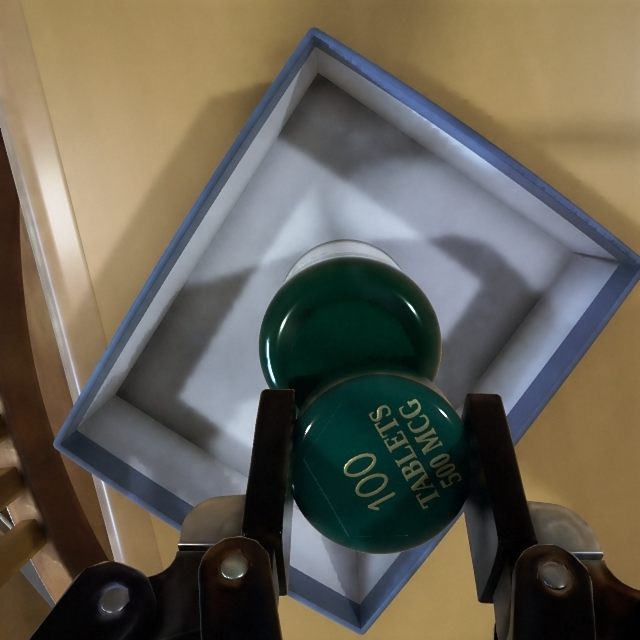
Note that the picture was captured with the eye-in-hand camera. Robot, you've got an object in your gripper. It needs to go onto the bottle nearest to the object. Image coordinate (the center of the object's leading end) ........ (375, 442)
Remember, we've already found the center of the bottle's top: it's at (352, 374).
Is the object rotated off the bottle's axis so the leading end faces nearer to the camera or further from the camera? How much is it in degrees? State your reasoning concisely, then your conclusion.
Leading end at (375, 442)
10 mm back along its center line: (378, 456)
If it were straight, that would be at (378, 459)
The difference has a component of 2.7 px nearer to the camera
At about 4.22 px/mm, that's 2.7 / 4.22 = 0.6 mm
Its back end leans asin(0.6 / 10) = 3° that way, so its leading end points further from the camera
Final answer: Further, 3 degrees
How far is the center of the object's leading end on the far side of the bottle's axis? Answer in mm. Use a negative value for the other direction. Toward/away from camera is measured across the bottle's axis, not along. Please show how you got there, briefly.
Leading end at (375, 442), bottle at (352, 374)
Gap along the axis ≈ 1.3 mm
Pushed straight on, it lands at (375, 440)
Its miss has a component of 68.3 px further from the camera
Scale that way ≈ 4.02 px/mm
Offset = 68.3 / 4.02 = 17.0 mm
Final answer: +17.0
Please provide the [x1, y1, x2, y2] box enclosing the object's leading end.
[293, 361, 458, 520]
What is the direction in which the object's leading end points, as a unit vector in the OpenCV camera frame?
[0.04, -0.12, 0.99]
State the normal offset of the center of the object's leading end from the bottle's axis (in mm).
17.3 mm
